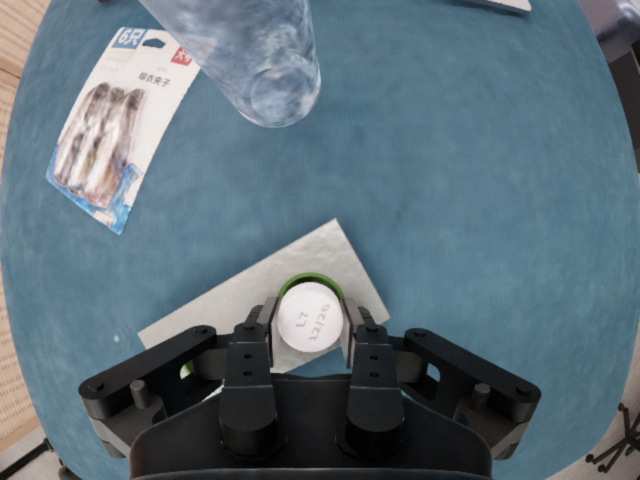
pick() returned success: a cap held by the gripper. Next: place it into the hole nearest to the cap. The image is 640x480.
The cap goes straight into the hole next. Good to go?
No. Tilt the cap's tail end 4° left and 3° up in the image, pivoting on its leading end. Then slide it straight in.

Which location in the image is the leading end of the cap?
[310, 311]

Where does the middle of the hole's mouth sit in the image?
[310, 307]

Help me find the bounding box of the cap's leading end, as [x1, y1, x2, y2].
[279, 282, 340, 339]

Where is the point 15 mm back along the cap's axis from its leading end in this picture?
[310, 321]

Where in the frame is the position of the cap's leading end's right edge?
[340, 311]

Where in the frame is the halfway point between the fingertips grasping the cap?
[310, 319]

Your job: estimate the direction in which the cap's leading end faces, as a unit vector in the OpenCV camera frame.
[-0.05, -0.06, 1.00]

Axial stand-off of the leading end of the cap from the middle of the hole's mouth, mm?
Hard to tell from nearly end-on: roughly 5 to 23 mm. A look from the side would settle it.

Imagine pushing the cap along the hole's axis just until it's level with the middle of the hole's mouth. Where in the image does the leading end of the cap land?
[311, 307]

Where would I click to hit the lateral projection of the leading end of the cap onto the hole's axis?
[309, 310]
